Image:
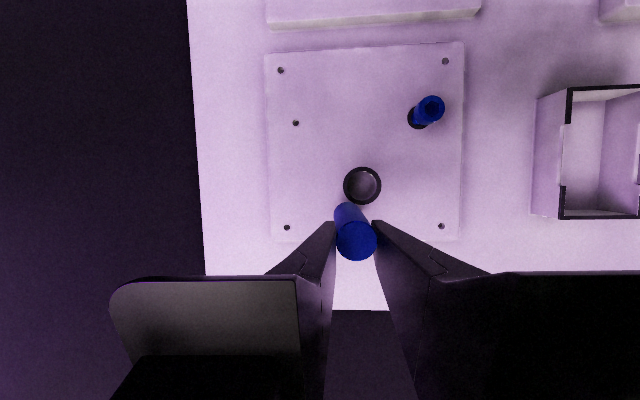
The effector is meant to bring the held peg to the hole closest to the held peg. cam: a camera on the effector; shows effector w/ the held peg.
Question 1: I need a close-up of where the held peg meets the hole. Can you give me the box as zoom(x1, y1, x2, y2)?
zoom(280, 130, 440, 290)
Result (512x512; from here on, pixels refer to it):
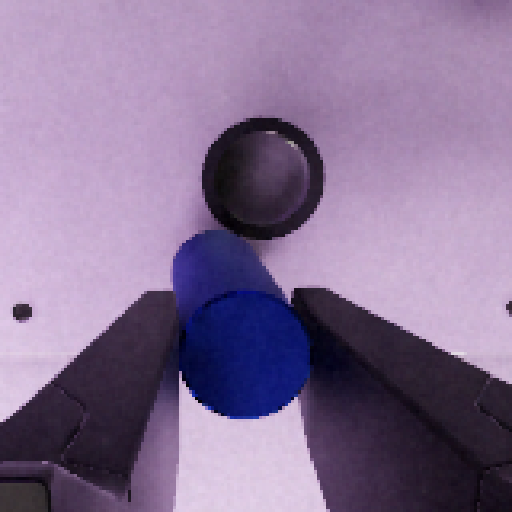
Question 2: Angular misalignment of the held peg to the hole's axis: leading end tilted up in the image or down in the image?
up
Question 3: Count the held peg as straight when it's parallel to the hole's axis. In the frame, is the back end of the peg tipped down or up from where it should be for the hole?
down
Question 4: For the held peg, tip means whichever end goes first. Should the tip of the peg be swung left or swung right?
It should be swung right.
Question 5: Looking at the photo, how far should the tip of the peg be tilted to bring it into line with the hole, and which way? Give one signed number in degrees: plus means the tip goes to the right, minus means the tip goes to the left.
2°
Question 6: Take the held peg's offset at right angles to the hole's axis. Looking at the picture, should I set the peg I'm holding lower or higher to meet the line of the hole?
higher
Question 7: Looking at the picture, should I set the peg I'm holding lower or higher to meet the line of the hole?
higher
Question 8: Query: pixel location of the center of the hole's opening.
(262, 179)
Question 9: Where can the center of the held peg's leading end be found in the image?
(215, 273)
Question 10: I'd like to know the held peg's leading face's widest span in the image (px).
90 px
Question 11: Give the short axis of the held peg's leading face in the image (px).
87 px
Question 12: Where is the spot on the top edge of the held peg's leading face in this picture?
(216, 229)
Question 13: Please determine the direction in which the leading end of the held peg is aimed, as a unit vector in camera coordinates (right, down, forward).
[0.04, -0.14, 0.99]
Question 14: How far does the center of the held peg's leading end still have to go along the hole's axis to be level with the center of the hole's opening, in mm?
Hard to tell when looking along the axis: roughly 0 to 10 mm. A side view would settle it.
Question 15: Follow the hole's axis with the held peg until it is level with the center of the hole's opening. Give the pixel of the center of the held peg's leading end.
(214, 270)
